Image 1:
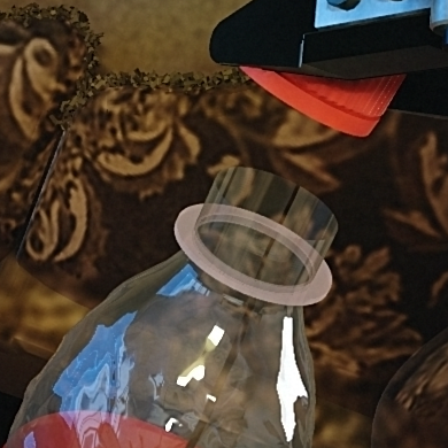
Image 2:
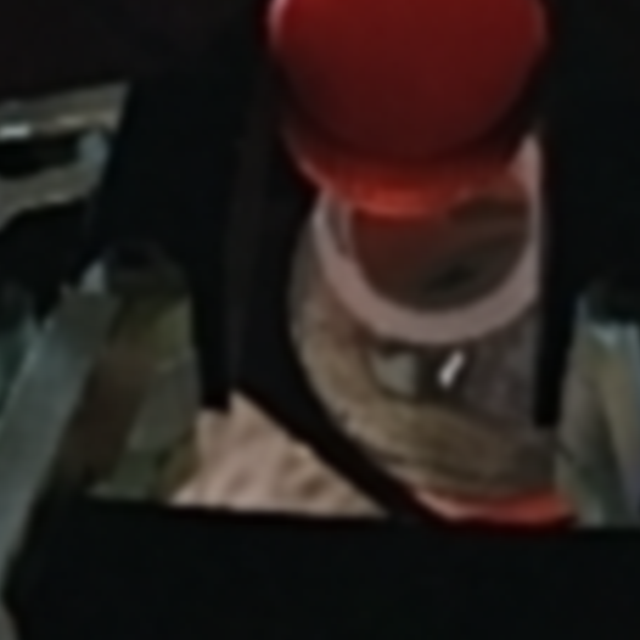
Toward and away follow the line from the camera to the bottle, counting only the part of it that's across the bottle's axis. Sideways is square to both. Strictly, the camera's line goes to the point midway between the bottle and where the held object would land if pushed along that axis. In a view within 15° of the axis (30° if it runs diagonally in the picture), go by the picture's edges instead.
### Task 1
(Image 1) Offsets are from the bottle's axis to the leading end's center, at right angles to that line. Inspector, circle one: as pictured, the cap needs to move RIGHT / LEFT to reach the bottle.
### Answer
Right

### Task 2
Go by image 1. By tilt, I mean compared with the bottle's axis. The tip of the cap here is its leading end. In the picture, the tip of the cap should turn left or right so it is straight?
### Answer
right

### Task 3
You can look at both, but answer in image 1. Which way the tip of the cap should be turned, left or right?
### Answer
It should be turned to the right.

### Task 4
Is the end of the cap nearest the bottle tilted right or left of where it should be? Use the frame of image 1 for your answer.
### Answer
left

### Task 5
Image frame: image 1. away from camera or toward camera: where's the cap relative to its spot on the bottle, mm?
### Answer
away from camera, 5.6 mm

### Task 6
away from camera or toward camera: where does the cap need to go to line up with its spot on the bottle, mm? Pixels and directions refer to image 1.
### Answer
toward camera, 5.6 mm

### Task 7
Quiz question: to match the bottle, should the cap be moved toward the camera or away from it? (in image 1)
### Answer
Toward it

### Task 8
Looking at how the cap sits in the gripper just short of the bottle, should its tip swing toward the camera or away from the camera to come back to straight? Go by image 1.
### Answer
Its tip should swing 8° away from the camera.

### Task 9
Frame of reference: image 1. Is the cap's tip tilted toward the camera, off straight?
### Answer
Yes.
